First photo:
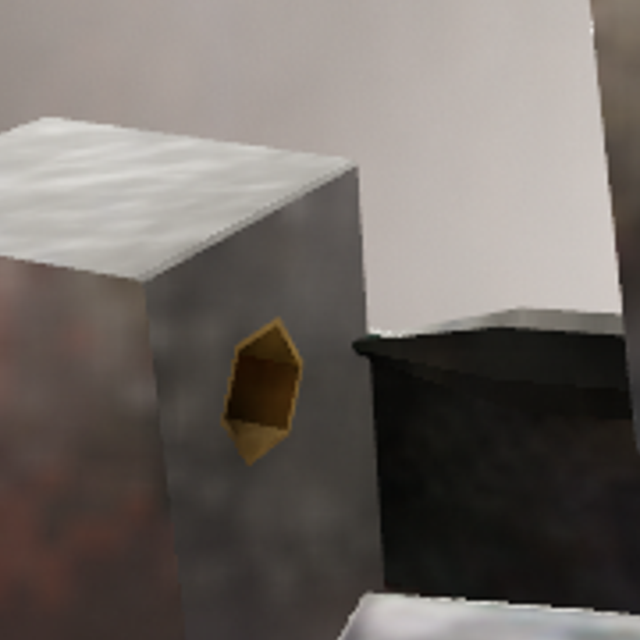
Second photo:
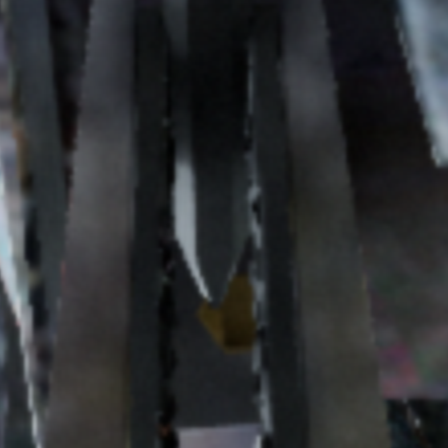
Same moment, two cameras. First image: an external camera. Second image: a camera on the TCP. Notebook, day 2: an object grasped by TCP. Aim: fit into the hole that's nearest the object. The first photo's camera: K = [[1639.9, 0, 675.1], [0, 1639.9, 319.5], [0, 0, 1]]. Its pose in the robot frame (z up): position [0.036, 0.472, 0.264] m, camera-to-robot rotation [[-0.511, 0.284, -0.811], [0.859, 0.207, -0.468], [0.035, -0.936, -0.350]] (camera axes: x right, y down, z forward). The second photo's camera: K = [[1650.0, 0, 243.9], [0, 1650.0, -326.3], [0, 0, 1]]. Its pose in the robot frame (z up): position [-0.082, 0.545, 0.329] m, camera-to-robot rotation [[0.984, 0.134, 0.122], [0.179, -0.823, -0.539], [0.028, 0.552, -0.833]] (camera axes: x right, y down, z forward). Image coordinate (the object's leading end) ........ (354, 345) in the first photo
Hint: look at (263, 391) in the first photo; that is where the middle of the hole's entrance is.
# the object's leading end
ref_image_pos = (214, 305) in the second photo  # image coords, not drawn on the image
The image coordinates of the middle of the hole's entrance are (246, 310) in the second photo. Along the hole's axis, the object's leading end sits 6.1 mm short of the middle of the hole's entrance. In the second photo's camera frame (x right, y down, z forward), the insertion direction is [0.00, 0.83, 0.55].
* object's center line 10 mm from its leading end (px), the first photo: (468, 354)
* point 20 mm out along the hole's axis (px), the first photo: (494, 436)
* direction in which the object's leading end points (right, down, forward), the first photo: [-0.94, -0.06, 0.34]
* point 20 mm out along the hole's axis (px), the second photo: (247, 194)
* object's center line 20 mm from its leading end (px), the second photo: (212, 200)
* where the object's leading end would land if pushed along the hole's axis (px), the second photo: (215, 339)
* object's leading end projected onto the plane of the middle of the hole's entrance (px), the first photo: (287, 333)
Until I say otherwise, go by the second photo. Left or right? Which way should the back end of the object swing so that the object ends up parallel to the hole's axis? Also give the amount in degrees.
0 degrees
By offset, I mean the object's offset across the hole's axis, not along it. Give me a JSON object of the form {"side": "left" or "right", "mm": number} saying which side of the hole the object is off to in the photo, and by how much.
{"side": "left", "mm": 3.6}
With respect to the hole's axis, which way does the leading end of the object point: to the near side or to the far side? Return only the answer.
far side
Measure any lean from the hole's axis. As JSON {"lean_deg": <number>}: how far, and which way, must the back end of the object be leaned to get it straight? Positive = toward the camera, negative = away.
{"lean_deg": -5}
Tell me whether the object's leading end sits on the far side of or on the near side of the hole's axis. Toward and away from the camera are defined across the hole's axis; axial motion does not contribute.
near side
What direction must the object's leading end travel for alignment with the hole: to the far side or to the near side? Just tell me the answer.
far side
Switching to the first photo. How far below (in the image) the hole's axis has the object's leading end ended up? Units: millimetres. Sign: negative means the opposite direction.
-4.8
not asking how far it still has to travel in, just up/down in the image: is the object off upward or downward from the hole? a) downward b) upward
b
